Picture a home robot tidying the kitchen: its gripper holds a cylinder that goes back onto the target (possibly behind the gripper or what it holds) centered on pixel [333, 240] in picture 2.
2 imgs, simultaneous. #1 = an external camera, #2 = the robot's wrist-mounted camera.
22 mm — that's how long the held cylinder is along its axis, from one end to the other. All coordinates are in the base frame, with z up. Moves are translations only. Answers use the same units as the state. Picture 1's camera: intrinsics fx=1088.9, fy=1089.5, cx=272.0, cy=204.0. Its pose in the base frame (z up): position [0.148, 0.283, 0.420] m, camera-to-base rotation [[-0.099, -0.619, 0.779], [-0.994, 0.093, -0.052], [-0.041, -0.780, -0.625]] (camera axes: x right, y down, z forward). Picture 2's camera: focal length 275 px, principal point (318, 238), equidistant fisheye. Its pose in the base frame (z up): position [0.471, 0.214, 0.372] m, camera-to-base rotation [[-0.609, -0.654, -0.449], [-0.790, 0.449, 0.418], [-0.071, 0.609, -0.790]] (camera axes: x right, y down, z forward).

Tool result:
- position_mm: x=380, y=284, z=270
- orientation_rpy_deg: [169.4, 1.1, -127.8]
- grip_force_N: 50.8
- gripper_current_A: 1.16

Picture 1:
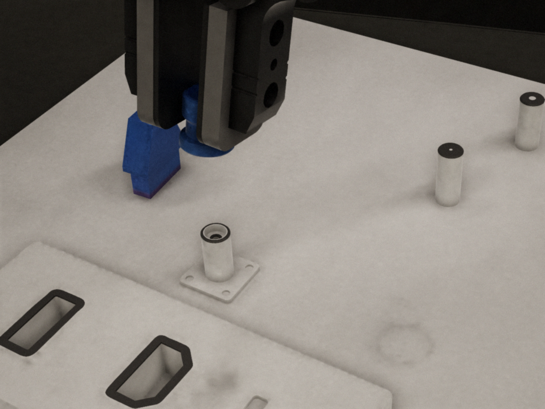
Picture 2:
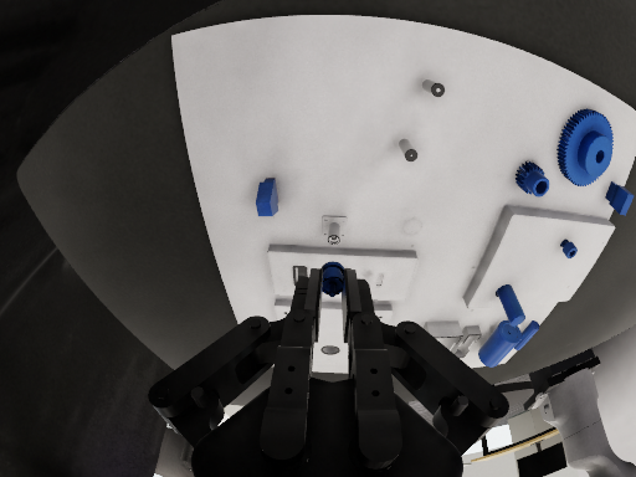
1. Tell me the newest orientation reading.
[169.4, 1.1, -127.8]

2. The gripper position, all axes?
x=380, y=284, z=270
